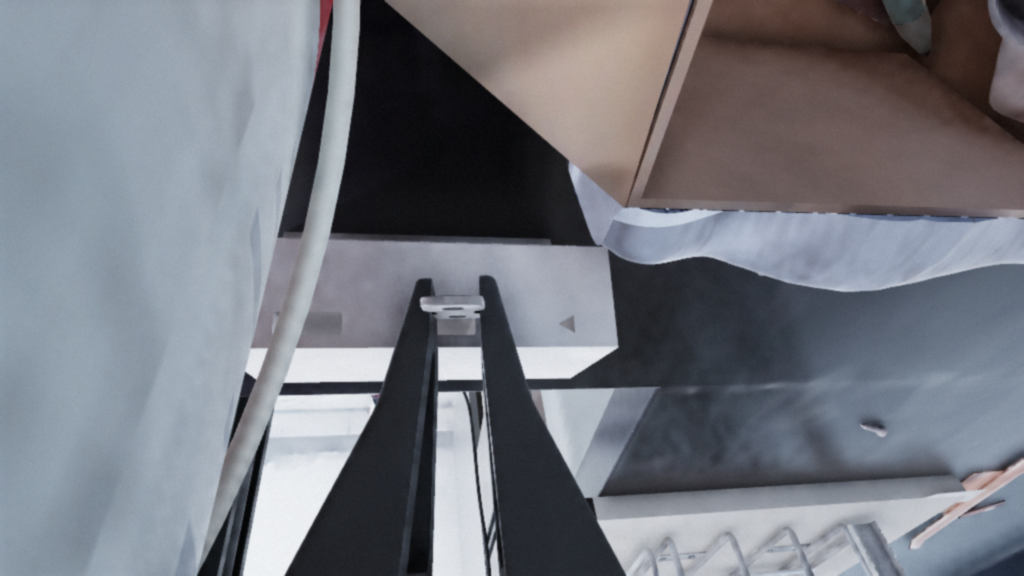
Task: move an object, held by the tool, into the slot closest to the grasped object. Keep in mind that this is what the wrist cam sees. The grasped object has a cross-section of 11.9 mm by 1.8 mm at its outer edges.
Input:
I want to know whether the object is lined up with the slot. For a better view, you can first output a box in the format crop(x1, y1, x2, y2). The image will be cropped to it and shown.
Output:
crop(370, 220, 550, 400)
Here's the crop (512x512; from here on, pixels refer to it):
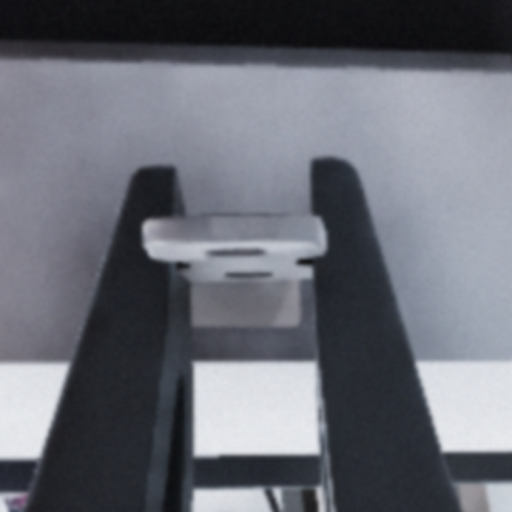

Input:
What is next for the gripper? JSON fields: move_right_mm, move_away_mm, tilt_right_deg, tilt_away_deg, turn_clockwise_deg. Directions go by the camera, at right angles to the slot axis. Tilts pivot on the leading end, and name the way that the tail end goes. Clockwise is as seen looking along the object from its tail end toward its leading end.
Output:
{"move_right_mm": -2.9, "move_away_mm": -1.7, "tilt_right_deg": 3, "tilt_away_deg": 14, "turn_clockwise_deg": 1}

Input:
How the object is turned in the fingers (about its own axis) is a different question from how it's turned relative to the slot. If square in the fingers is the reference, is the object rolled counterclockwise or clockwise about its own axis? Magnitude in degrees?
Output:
0°

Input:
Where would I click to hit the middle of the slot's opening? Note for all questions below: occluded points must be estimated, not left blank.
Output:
(209, 294)

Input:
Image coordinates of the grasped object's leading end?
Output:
(251, 270)

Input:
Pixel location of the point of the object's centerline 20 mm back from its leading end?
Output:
(242, 252)

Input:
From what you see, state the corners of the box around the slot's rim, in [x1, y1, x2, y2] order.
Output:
[117, 263, 300, 326]

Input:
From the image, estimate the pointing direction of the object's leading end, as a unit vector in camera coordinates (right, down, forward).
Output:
[-0.06, 0.11, 0.99]

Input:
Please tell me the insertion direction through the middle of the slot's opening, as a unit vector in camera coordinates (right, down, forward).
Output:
[-0.18, 0.32, 0.93]

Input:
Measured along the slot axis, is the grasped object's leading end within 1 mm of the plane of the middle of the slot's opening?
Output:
no

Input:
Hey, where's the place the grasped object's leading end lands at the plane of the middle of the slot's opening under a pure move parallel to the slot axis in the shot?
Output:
(247, 285)

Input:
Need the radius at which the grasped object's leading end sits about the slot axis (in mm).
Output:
3.4 mm
